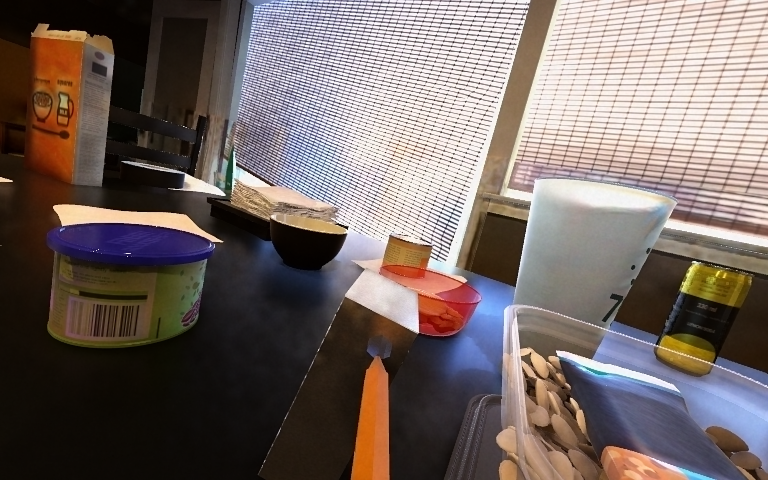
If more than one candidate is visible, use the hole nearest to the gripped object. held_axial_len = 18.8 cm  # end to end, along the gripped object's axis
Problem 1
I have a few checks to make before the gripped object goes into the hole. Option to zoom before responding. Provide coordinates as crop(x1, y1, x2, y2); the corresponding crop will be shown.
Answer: crop(330, 320, 440, 430)
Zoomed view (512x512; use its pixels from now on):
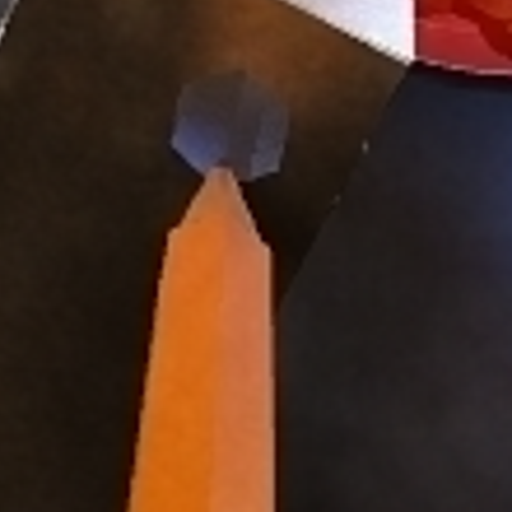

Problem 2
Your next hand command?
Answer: Swing the gripped object's rear end 5° left and 5° away from the camera, pivoting on its leading end. Shift the gripped object 2.5 mm toward the camera. Then push it straight in.
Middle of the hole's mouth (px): (229, 127)
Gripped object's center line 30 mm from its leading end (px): (206, 396)
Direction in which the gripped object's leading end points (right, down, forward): [0.01, -0.07, 1.00]
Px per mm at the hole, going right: 12.6

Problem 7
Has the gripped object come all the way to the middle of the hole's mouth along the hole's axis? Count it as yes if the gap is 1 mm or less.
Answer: Yes
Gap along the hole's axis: 0.7 mm
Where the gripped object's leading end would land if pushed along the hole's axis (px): (222, 156)
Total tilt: 7°
